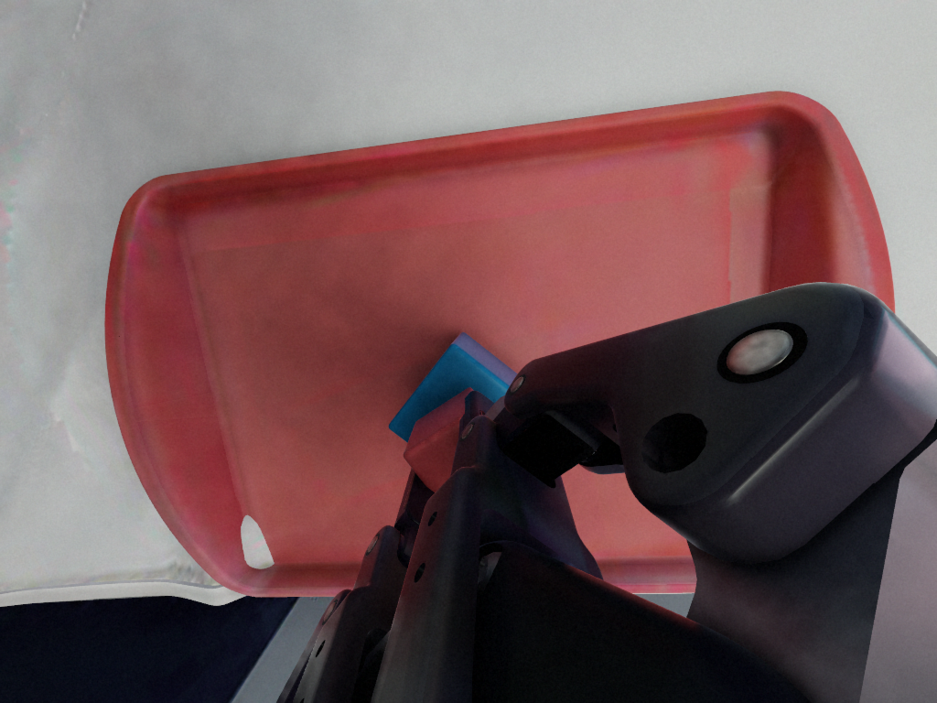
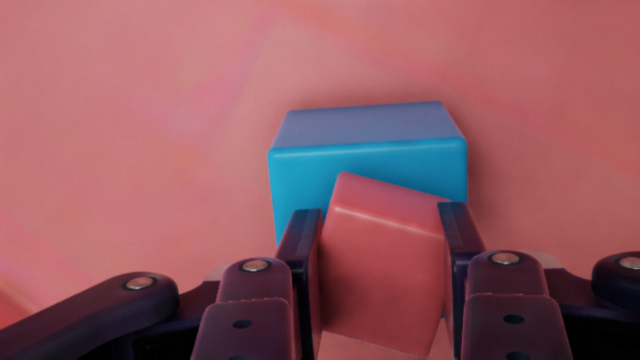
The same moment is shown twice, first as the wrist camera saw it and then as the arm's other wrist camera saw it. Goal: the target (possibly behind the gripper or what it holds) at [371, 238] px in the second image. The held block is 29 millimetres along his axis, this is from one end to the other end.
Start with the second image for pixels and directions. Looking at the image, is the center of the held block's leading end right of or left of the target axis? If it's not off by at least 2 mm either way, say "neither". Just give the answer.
Right

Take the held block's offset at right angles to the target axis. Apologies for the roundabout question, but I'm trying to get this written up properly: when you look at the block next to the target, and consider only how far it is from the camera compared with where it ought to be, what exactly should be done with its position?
Move it farther from the camera

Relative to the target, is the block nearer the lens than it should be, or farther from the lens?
Nearer

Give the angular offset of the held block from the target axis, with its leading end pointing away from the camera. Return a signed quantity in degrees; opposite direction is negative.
+4

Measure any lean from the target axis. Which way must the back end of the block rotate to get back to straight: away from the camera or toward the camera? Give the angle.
Away from the camera, 4°

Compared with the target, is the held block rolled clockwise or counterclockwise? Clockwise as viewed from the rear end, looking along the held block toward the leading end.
Clockwise
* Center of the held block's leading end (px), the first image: (461, 429)
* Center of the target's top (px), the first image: (463, 421)
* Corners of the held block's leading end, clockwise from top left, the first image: (414, 421), (470, 385), (507, 438), (452, 472)
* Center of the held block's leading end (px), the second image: (381, 237)
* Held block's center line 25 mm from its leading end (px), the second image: (380, 276)
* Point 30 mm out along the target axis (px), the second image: (374, 295)
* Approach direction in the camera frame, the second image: [0.05, -0.31, 0.95]
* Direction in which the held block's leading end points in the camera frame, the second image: [0.10, -0.25, 0.96]
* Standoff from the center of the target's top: 2.6 mm
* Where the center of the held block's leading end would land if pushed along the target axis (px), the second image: (380, 233)
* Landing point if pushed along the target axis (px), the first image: (461, 427)
